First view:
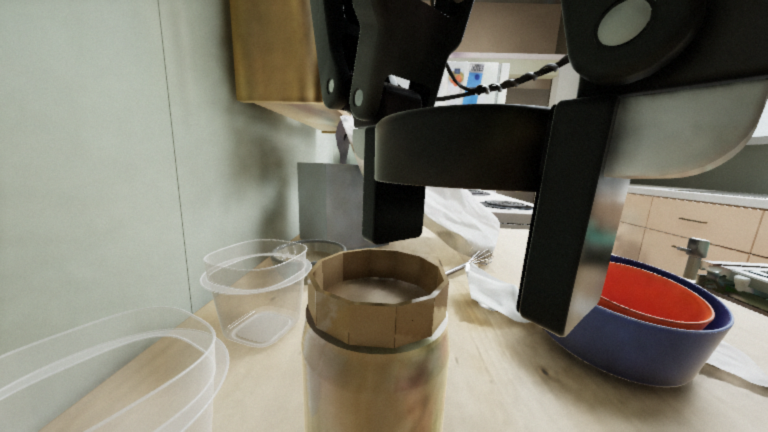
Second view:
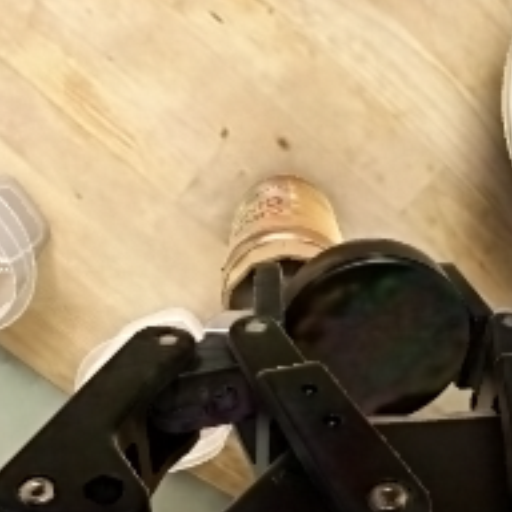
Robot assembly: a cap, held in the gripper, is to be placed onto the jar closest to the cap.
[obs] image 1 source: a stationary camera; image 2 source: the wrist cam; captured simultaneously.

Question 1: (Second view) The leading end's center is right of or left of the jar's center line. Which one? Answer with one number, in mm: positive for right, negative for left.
21.7

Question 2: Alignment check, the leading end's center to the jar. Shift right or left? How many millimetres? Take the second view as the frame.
left, 21.7 mm

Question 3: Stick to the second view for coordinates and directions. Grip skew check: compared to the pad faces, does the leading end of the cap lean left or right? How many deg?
right, 2 degrees

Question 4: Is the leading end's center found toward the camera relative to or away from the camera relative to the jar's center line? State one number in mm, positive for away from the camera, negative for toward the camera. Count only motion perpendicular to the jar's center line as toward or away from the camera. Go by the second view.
-7.9

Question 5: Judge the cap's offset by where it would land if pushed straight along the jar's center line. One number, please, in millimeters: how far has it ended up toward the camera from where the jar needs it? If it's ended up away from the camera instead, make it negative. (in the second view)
+7.9 mm

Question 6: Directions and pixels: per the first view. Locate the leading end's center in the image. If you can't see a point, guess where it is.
(466, 185)

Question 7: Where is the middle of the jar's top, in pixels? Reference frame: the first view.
(379, 270)

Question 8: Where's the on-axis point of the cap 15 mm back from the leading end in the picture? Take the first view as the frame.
(471, 125)

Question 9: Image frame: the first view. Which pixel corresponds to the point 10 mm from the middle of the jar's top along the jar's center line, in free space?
(380, 239)

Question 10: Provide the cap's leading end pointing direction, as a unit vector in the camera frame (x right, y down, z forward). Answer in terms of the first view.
[-0.02, 0.98, 0.19]

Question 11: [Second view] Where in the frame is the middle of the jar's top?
(289, 314)

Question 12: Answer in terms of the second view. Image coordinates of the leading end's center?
(368, 321)

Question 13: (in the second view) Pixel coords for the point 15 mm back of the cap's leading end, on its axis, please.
(377, 350)

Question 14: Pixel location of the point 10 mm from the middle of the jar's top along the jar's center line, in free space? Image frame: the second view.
(290, 330)

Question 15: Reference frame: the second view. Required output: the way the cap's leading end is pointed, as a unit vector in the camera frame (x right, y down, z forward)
[0.00, -0.29, 0.96]

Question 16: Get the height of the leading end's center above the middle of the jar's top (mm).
27.5 mm

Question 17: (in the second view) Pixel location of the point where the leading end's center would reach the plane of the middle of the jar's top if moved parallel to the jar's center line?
(353, 278)

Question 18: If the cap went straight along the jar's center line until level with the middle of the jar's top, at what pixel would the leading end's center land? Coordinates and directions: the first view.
(456, 283)

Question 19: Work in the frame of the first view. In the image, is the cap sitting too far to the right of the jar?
Yes

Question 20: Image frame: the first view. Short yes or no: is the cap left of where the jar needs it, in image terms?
No
